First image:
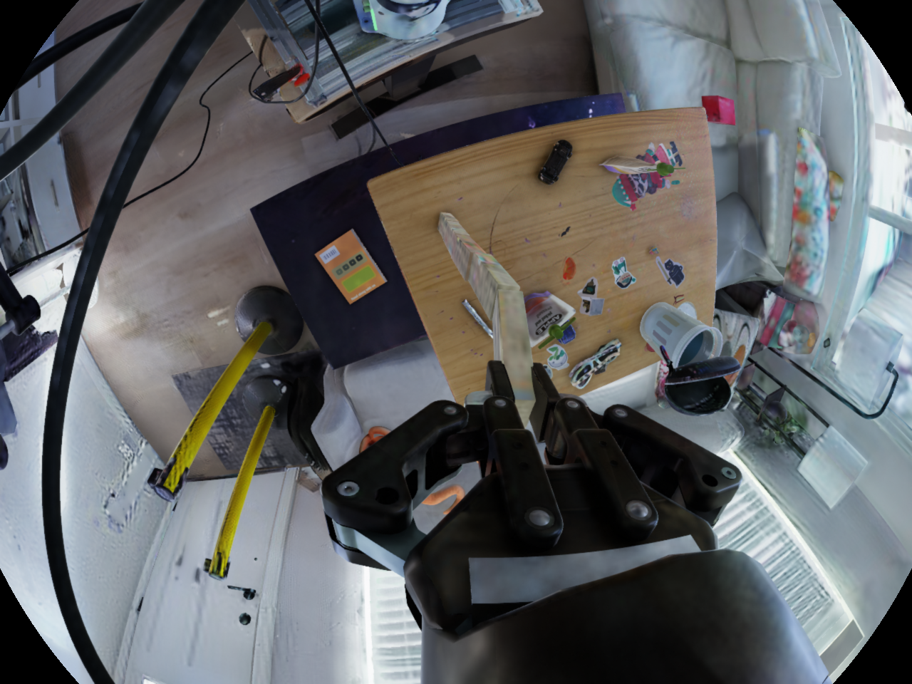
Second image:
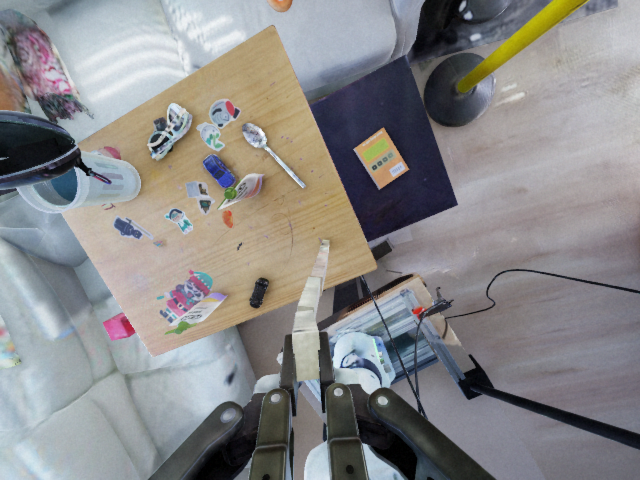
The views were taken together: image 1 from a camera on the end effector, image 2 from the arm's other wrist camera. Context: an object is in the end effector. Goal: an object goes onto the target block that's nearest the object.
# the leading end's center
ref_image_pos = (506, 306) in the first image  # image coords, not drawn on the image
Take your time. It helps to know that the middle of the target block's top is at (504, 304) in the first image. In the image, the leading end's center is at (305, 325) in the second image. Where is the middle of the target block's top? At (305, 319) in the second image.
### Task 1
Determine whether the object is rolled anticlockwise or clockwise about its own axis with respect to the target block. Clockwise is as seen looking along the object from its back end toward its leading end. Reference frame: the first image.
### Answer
anticlockwise
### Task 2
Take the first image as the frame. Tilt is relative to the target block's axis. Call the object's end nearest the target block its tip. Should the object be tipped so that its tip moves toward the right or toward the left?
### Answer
Its tip should move toward the left.
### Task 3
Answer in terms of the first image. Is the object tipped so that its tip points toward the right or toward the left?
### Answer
Its tip points toward the right.
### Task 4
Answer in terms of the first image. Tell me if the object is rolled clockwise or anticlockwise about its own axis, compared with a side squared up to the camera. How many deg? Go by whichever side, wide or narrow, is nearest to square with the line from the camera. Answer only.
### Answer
clockwise, 12.3°
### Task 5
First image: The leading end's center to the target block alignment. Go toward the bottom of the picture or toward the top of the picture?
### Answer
down
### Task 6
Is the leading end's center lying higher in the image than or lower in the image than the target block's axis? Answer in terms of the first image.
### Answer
higher
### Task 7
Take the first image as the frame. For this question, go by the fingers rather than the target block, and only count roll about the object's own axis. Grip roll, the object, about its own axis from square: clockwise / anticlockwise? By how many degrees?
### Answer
anticlockwise, 1.6°
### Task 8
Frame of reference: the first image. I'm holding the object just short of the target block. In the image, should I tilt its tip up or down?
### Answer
Down
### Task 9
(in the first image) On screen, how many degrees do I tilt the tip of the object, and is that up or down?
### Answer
17.4°, down
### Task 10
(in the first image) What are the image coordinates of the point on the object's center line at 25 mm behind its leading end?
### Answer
(509, 335)
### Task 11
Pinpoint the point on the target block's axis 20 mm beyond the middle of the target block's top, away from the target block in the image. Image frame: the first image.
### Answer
(514, 317)
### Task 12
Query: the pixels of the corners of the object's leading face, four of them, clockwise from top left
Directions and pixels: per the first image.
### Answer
(497, 288), (522, 290), (515, 322), (492, 320)
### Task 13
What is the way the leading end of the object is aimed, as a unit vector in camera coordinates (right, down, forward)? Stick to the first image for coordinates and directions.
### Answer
[0.04, -0.73, 0.69]
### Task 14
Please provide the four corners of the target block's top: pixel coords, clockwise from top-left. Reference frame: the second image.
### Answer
(297, 305), (314, 307), (313, 332), (296, 331)
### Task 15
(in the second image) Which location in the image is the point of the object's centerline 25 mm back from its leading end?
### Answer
(305, 333)
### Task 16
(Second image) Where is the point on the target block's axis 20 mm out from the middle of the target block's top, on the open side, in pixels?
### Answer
(301, 332)
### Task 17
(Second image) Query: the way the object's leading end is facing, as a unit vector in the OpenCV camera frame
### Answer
[-0.08, 0.12, 0.99]
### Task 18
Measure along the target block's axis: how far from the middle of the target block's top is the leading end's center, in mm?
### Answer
7.3 mm
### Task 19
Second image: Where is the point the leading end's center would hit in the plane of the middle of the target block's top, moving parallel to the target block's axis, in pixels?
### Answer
(306, 321)
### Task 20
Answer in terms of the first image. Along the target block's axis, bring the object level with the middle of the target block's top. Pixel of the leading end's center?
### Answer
(503, 301)
